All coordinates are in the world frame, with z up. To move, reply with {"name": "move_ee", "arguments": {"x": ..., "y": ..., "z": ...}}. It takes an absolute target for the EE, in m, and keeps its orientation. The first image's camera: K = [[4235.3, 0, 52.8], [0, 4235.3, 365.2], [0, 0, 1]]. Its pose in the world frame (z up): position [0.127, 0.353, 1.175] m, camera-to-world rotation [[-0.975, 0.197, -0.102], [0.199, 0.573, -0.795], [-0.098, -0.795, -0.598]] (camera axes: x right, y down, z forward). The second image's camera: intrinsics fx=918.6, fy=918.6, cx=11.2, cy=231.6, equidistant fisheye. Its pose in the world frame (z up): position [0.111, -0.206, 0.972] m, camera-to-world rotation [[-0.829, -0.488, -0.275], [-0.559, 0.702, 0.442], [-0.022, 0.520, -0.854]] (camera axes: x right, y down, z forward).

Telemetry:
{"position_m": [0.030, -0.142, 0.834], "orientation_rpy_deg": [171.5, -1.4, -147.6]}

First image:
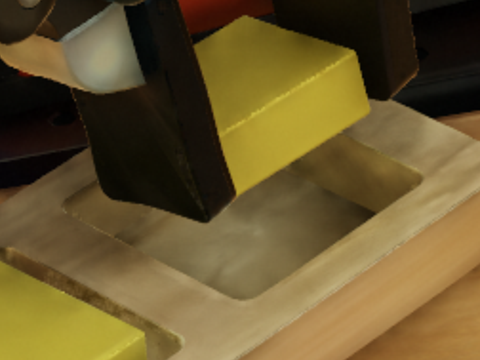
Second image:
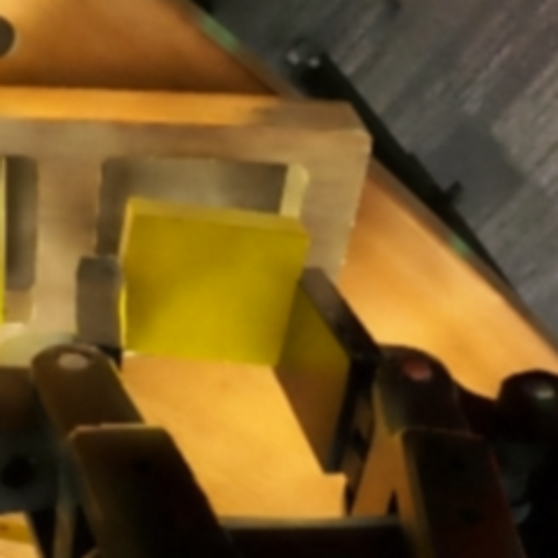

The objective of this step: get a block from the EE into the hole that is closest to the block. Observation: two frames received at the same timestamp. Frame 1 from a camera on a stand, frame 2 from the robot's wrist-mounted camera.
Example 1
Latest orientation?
[171.5, -1.4, -147.6]
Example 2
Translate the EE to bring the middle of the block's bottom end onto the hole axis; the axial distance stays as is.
{"name": "move_ee", "arguments": {"x": 0.030, "y": -0.142, "z": 0.834}}
